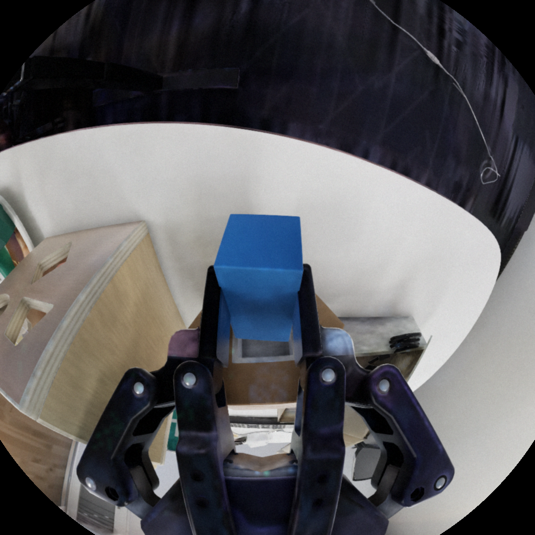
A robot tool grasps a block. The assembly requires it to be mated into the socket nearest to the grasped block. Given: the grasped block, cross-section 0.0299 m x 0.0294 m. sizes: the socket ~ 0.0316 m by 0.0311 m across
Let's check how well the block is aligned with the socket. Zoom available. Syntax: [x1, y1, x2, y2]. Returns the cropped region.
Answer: [170, 170, 380, 380]
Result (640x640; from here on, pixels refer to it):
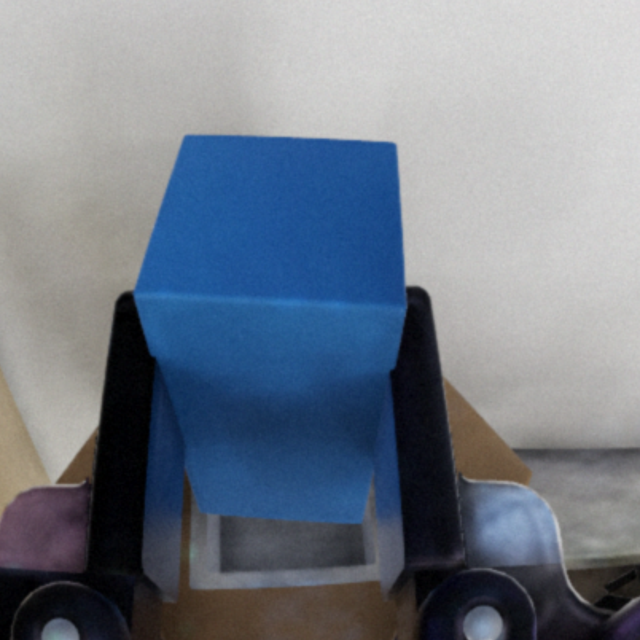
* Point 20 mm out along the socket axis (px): (283, 445)
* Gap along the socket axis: 7 mm
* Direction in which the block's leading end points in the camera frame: [0.00, 0.66, 0.75]
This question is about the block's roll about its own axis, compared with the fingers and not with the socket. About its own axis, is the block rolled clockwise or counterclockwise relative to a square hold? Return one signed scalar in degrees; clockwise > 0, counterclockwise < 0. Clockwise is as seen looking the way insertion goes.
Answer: 5
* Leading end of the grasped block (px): (286, 448)
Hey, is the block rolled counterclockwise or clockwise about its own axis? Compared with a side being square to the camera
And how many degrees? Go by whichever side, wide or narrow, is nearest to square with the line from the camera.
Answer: 6 deg clockwise
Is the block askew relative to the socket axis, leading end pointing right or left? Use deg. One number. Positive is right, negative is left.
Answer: -1
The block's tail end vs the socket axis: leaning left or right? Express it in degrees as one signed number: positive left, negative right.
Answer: -1
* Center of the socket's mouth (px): (287, 492)
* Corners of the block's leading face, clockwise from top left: (220, 378), (365, 387), (362, 525), (198, 513)
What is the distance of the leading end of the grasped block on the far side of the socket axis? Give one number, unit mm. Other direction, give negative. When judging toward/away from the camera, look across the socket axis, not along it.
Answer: 6
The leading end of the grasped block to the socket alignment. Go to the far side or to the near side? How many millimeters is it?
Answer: 6 mm to the near side
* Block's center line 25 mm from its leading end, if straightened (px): (280, 375)
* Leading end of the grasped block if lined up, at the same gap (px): (286, 478)
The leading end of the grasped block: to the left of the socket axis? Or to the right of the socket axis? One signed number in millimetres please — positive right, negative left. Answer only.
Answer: 1
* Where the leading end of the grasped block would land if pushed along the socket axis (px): (287, 463)
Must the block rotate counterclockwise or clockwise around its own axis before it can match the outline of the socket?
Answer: Counterclockwise
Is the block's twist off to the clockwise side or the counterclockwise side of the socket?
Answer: clockwise
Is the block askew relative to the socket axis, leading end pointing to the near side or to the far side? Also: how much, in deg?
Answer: 0 deg
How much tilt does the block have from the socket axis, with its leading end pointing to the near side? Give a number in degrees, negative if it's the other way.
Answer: 0
